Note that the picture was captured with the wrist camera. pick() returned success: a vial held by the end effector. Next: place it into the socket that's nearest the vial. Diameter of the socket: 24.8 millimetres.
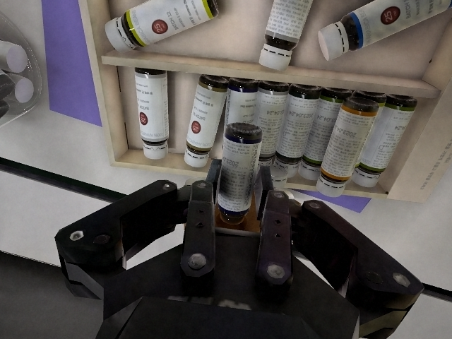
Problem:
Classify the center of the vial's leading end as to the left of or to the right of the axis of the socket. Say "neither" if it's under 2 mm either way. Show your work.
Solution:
Leading end at (232, 216), socket at (231, 221)
Gap along the axis ≈ 7.9 mm
Pushed straight in, it lands at (230, 224)
Its miss has a component of 0.1 px to the left
Scale that way ≈ 1.29 px/mm
Offset = 0.1 / 1.29 = 0.1 mm
=> neither
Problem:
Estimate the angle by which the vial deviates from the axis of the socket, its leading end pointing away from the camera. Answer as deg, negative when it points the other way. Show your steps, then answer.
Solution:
Leading end at (232, 216)
50 mm back along its center line: (240, 156)
If it were straight, that would be at (240, 159)
The difference has a component of 3.2 px further from the camera
At about 0.74 px/mm, that's 3.2 / 0.74 = 4.3 mm
Its tail end leans asin(4.3 / 50) = 5° that way, so its leading end points nearer to the camera
=> -5
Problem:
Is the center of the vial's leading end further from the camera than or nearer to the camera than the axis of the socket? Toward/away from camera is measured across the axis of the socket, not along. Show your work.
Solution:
Leading end at (232, 216), socket at (231, 221)
Gap along the axis ≈ 7.9 mm
Pushed straight in, it lands at (230, 224)
Its miss has a component of 3.4 px nearer to the camera
Scale that way ≈ 0.91 px/mm
Offset = 3.4 / 0.91 = 3.7 mm
=> Nearer
